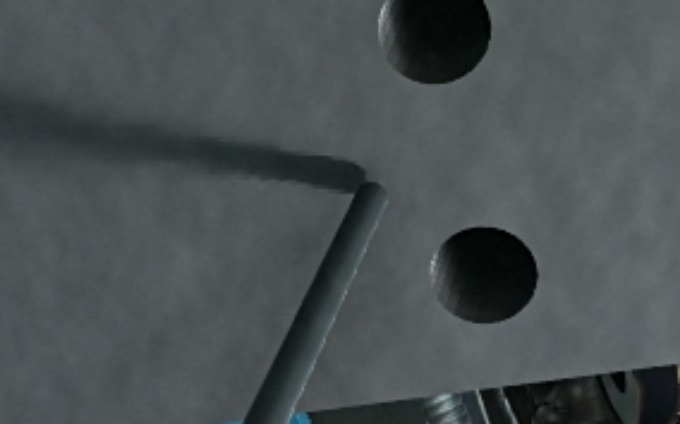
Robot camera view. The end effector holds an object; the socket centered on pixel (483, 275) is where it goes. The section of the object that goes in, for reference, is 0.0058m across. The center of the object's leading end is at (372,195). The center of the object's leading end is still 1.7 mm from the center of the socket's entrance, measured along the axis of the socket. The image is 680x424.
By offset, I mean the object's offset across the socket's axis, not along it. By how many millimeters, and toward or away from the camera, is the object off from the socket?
4 mm toward the camera.

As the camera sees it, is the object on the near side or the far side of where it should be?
the near side

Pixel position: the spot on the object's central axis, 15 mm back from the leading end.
(313,321)

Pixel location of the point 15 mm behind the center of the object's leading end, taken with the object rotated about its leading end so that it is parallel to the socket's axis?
(336,281)

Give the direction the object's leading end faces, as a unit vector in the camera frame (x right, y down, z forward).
[0.39, -0.72, 0.58]

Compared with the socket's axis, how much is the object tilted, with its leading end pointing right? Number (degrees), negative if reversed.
+3

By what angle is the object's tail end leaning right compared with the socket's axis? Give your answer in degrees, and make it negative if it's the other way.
-3

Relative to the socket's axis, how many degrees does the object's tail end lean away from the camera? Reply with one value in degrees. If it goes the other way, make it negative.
+14

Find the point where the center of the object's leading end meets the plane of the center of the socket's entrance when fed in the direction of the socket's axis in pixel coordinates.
(376,185)

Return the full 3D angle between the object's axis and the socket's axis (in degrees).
15
